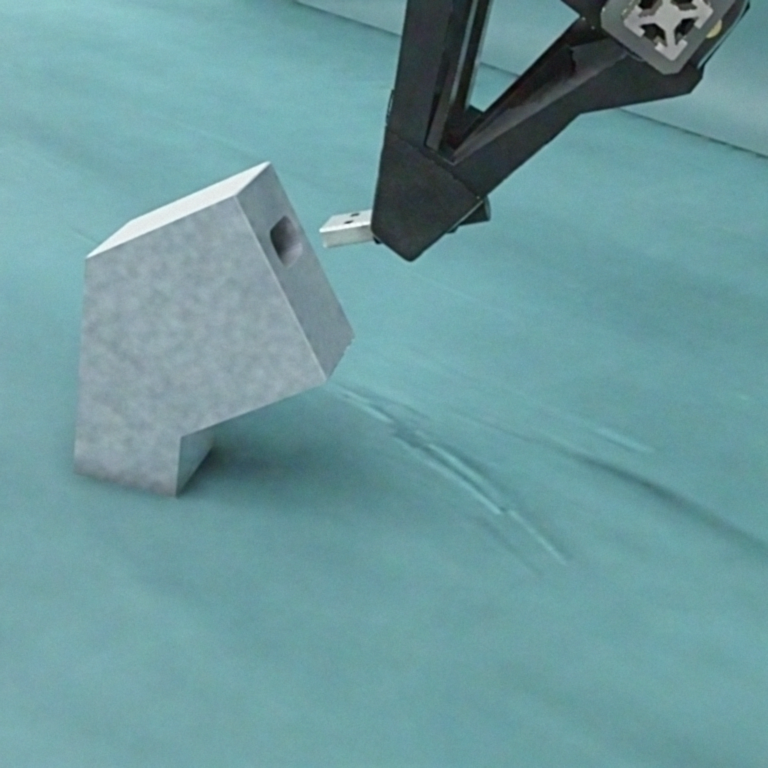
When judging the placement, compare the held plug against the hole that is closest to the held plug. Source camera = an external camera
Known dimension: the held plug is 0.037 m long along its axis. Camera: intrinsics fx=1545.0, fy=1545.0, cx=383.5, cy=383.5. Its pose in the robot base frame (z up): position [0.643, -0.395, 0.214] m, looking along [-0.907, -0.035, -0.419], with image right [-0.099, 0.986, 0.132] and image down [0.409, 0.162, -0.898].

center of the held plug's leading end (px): (328, 232)
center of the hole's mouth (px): (286, 241)
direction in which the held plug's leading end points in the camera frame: [-0.95, 0.12, 0.28]
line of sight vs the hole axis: 68.6°
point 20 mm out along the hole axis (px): (361, 211)
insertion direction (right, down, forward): [-0.88, 0.32, 0.34]
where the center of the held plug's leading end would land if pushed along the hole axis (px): (276, 253)
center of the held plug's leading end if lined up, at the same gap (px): (338, 220)
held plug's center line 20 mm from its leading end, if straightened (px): (407, 199)
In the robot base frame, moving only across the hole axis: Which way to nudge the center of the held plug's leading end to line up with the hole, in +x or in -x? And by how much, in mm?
-x, 9 mm
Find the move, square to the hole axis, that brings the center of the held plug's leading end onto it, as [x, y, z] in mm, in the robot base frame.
[-9.0, 1.0, -0.1]
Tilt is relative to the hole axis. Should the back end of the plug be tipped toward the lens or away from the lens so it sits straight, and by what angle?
Toward the lens, 1.9°
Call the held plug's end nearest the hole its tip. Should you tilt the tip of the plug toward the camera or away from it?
away
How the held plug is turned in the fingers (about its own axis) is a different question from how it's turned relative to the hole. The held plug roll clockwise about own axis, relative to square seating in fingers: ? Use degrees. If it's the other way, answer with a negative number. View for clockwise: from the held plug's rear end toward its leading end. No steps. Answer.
1.5
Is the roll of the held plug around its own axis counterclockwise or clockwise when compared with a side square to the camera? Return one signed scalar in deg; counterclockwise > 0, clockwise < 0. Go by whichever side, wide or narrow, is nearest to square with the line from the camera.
13.5
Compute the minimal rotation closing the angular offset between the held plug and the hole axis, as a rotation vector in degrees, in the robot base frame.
[13, -2, 0]
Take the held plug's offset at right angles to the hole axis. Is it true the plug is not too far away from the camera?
Yes
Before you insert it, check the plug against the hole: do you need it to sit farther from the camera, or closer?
Farther
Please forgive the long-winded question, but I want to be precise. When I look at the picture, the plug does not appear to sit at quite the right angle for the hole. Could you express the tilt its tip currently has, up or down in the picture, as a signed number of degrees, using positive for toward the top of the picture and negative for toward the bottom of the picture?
+12.6°
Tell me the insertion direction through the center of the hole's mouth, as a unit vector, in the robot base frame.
[-0.09, -0.83, -0.55]
